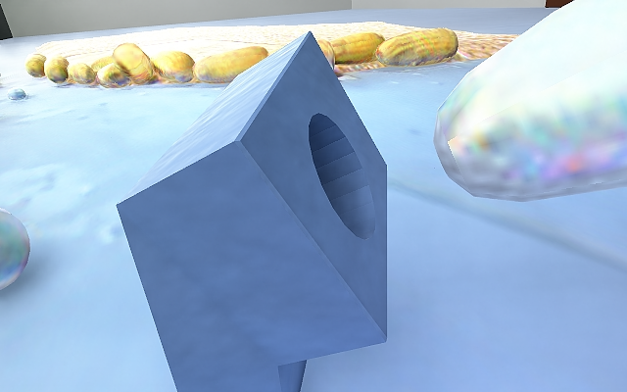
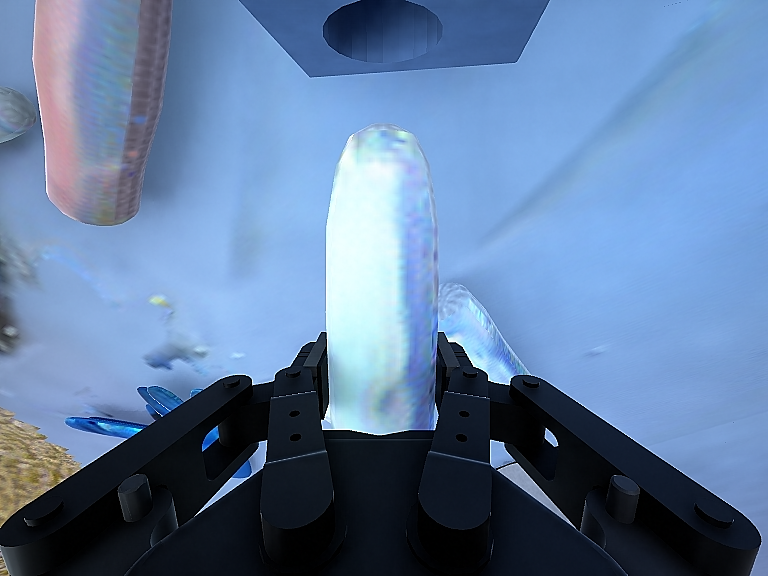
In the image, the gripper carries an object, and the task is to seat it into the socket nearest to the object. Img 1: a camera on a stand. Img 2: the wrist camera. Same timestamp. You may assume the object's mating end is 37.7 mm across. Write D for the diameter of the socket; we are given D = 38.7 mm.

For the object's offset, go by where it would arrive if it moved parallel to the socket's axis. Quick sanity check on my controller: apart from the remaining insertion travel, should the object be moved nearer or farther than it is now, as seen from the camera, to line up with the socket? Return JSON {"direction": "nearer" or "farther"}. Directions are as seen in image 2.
{"direction": "nearer"}
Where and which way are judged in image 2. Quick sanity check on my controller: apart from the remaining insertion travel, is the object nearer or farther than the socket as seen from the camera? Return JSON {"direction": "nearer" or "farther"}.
{"direction": "farther"}
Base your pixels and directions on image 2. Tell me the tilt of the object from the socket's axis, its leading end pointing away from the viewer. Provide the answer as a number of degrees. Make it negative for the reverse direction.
1
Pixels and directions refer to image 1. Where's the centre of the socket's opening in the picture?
(345, 175)
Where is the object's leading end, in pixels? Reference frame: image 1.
(441, 158)
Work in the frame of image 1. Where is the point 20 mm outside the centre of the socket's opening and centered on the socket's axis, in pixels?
(410, 147)
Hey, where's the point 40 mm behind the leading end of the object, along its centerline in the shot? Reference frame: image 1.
(614, 87)
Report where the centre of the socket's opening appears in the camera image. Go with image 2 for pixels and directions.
(382, 36)
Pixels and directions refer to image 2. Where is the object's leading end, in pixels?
(383, 127)
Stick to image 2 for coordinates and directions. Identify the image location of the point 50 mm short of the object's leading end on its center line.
(383, 263)
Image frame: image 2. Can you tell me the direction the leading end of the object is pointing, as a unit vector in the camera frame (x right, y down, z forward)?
[0.00, -0.98, -0.21]
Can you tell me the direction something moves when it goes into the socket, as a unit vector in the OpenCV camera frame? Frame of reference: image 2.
[-0.01, -0.98, -0.22]
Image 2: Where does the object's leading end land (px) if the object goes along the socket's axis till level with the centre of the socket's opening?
(382, 46)
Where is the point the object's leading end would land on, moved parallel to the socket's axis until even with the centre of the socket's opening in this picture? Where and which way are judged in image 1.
(355, 193)
